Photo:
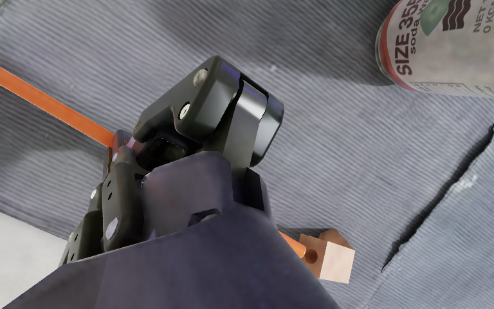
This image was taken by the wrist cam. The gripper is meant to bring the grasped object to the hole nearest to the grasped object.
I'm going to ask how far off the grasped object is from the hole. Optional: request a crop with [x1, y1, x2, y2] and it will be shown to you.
[240, 209, 340, 309]
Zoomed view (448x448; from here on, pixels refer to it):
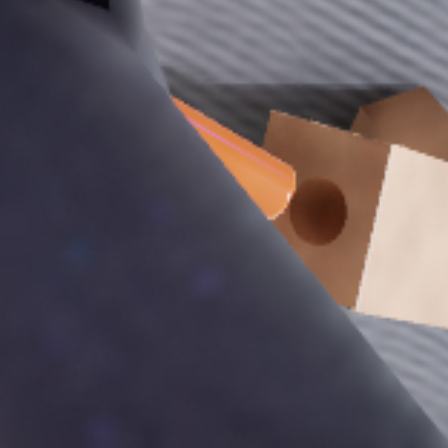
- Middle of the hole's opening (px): [317, 211]
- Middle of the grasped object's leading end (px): [278, 192]
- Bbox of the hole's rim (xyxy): [289, 177, 346, 246]
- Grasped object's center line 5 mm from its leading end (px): [250, 176]
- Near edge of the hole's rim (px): [346, 218]
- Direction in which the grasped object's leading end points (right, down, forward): [0.83, 0.52, 0.19]
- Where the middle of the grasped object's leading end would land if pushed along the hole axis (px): [309, 201]
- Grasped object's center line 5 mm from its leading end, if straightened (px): [258, 187]
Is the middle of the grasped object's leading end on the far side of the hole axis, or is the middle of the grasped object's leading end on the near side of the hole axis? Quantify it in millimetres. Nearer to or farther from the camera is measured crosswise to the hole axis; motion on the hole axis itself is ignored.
1.6 mm to the far side
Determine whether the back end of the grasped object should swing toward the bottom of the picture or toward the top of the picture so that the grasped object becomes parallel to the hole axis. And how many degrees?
14 degrees down
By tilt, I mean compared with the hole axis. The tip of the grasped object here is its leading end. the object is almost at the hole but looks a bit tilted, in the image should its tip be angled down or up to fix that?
its tip should be angled up.
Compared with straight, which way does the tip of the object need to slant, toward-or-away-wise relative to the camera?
Away from the camera
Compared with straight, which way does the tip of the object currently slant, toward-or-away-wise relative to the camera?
Toward the camera
